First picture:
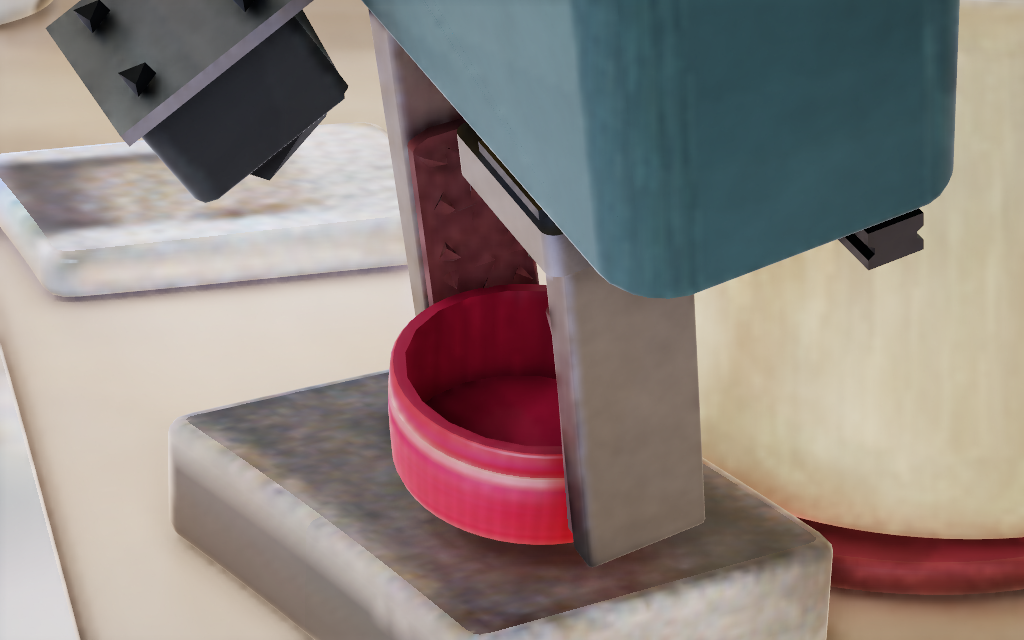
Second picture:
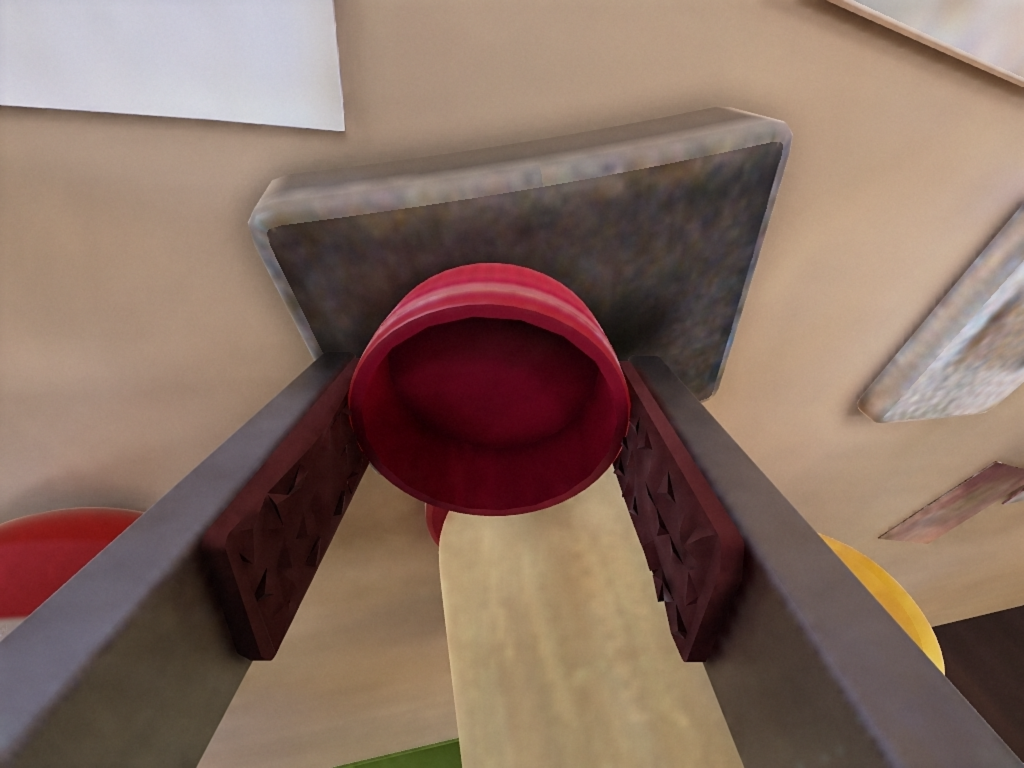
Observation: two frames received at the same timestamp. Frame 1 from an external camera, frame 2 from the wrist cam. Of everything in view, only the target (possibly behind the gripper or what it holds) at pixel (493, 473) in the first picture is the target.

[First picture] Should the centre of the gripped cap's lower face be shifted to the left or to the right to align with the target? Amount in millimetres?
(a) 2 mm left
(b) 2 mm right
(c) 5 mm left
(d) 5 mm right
c

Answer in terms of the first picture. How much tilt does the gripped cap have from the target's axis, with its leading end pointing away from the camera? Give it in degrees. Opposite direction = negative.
+14

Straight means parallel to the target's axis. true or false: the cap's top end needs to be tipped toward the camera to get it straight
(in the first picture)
false

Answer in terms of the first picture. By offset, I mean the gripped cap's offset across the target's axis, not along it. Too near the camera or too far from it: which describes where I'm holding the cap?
Too near the camera.

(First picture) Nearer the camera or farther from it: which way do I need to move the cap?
Farther from it.

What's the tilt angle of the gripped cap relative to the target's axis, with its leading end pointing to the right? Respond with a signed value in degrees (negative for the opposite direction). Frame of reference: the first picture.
-2
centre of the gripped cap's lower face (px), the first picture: (529, 463)
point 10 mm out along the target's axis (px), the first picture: (495, 410)
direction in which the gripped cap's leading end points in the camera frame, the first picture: [-0.07, 0.82, 0.57]
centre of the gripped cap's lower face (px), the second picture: (494, 365)
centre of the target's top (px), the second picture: (551, 340)
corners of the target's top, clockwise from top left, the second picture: (239, 217), (806, 121), (717, 405), (378, 487)
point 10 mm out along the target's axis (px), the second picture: (567, 370)
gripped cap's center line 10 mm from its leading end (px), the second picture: (491, 399)
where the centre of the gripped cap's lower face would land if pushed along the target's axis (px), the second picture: (487, 343)
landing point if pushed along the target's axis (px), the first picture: (527, 508)

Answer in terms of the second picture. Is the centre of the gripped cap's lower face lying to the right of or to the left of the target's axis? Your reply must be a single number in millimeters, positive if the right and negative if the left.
-12

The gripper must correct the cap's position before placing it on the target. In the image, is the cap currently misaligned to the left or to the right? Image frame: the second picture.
To the left
